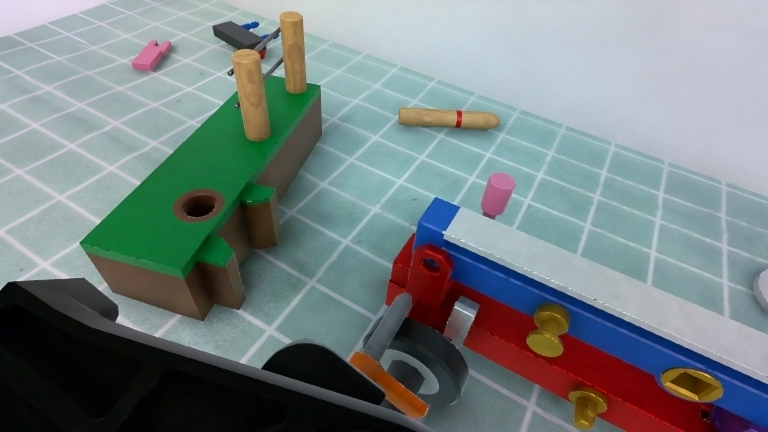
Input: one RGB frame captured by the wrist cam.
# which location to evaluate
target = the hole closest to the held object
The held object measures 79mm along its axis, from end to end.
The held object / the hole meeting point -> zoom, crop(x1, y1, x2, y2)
crop(350, 220, 480, 350)
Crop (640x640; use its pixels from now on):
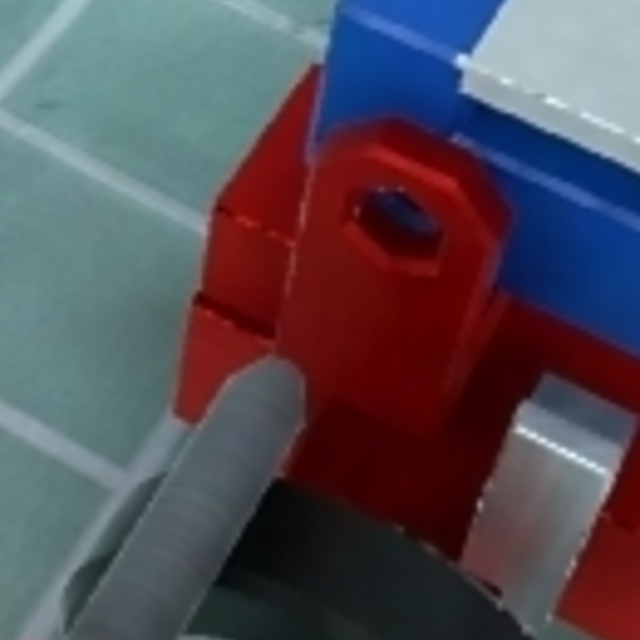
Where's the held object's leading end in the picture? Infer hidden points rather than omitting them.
(283, 372)
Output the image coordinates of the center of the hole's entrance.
(393, 232)
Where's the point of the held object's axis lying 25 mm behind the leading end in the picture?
(155, 583)
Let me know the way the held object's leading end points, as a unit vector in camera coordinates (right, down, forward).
[0.47, -0.59, 0.66]
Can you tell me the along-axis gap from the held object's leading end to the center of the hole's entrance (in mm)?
13.1 mm
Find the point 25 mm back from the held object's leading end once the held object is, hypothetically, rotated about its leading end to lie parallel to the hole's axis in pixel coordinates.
(151, 584)
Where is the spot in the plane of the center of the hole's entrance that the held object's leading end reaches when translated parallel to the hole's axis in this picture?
(344, 275)
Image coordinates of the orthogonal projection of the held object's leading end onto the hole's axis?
(332, 331)
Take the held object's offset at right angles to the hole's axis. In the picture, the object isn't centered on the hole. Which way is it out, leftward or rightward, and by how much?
Leftward, 1.8 mm
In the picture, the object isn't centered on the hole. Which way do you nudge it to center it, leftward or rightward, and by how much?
Rightward, 1.8 mm
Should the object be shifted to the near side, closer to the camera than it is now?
Yes
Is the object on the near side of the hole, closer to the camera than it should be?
No
